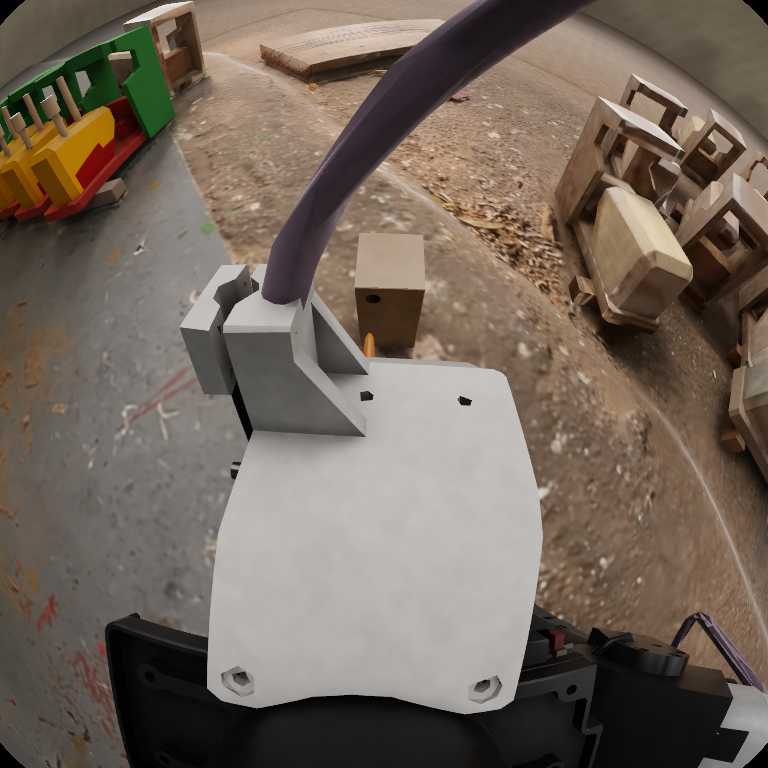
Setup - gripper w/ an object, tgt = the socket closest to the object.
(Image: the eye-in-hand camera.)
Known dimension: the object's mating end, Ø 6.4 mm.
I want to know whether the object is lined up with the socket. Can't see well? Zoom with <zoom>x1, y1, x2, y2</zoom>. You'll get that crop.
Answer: <zoom>320, 270, 420, 370</zoom>
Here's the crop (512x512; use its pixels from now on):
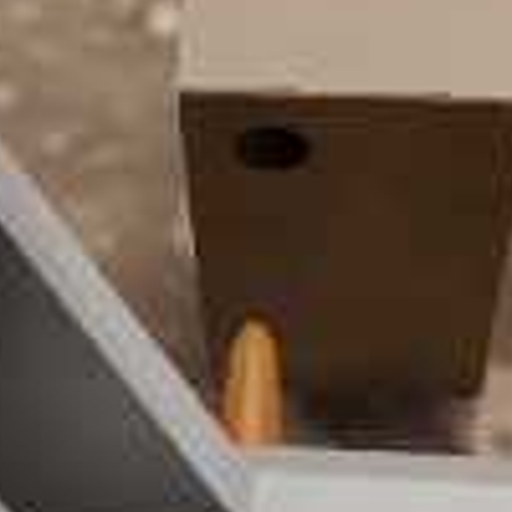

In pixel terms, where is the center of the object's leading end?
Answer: (255, 329)

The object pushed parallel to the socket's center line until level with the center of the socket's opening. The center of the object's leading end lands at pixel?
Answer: (264, 159)

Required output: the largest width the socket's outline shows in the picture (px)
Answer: 79

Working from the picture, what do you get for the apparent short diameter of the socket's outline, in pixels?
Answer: 43

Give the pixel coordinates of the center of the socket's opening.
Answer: (271, 149)

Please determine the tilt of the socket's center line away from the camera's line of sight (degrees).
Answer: 56.4

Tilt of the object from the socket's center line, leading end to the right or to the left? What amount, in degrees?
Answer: 0.5° left

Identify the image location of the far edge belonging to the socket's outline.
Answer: (270, 170)

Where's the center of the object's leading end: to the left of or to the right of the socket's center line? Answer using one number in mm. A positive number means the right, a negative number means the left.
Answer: -1

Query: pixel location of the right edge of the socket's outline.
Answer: (311, 151)

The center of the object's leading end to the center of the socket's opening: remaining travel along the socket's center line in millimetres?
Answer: 21 mm

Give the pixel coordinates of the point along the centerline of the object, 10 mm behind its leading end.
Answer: (251, 409)

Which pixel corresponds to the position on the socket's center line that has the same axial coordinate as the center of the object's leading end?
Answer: (262, 319)

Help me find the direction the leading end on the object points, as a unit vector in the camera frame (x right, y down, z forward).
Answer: [0.01, -0.89, 0.46]

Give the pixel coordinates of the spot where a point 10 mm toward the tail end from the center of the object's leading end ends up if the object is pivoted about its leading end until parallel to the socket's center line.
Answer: (250, 415)

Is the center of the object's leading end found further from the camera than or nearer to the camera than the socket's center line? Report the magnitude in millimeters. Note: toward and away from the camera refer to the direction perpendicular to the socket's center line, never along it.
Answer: 2 mm further

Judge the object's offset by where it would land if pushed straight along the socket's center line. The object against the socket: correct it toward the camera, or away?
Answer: toward the camera
